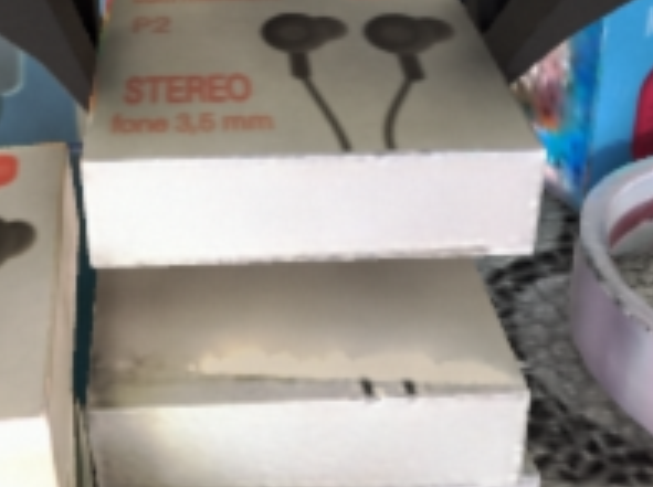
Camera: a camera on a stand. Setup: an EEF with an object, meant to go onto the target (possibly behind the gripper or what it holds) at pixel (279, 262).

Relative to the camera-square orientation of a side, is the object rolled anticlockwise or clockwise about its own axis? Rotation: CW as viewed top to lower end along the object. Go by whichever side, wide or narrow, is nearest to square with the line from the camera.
anticlockwise
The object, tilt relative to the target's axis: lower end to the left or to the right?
left
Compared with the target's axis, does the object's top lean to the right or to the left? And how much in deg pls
right, 2°
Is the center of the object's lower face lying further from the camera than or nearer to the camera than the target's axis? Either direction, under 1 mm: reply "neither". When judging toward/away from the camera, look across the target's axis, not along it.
further
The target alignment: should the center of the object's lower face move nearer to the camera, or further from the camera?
nearer
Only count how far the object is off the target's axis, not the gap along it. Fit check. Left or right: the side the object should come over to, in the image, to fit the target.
Left
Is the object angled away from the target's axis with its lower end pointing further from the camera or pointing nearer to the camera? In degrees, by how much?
0°
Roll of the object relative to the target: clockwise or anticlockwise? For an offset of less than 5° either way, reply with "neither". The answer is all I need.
neither
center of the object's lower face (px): (286, 146)
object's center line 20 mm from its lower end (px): (286, 63)
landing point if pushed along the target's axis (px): (289, 215)
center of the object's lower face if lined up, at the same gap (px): (276, 191)
